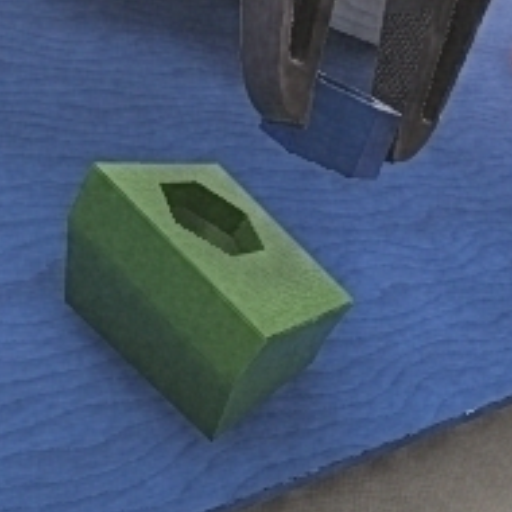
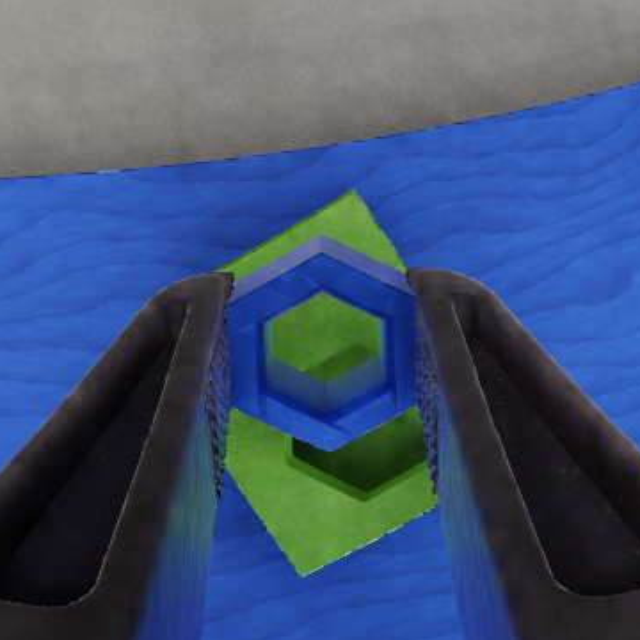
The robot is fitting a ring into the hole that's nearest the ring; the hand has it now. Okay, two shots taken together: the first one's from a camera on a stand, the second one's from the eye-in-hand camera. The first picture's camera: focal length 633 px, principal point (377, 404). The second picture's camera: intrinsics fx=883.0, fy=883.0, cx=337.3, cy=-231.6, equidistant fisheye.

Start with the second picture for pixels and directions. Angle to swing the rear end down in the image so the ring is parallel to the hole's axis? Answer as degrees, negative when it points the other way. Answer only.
-14

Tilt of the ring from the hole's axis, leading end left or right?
Left

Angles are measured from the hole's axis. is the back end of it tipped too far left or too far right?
right

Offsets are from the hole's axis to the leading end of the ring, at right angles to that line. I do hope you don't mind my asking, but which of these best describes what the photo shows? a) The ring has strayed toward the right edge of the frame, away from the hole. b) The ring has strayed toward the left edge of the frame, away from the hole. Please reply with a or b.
b

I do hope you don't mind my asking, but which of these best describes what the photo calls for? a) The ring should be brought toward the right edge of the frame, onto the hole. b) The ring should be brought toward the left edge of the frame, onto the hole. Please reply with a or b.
a

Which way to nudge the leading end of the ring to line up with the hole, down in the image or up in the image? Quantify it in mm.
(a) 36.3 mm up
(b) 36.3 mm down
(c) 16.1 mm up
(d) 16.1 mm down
d

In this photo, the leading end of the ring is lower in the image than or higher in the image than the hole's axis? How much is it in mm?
Higher, 16.1 mm

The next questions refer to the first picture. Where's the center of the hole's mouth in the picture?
(213, 217)

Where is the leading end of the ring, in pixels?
(318, 154)

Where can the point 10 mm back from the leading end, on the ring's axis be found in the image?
(339, 98)

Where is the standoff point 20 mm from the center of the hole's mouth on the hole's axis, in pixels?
(260, 139)

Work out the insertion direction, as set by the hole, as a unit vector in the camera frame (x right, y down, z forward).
[-0.60, 0.62, 0.50]

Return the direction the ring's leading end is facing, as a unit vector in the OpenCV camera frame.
[-0.40, 0.80, 0.45]

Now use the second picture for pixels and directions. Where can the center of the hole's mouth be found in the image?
(360, 423)

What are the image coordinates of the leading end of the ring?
(324, 326)

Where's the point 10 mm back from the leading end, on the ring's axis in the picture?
(325, 350)

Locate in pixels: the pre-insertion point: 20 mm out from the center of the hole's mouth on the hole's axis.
(347, 445)

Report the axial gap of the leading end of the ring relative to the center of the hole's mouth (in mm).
28.5 mm

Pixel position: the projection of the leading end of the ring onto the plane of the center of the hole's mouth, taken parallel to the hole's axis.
(346, 319)

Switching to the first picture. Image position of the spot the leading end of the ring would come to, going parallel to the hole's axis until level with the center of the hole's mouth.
(242, 269)

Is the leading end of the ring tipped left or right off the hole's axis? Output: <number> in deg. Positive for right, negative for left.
13

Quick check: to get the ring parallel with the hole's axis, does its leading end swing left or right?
Left

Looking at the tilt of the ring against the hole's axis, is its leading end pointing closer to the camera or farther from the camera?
Closer
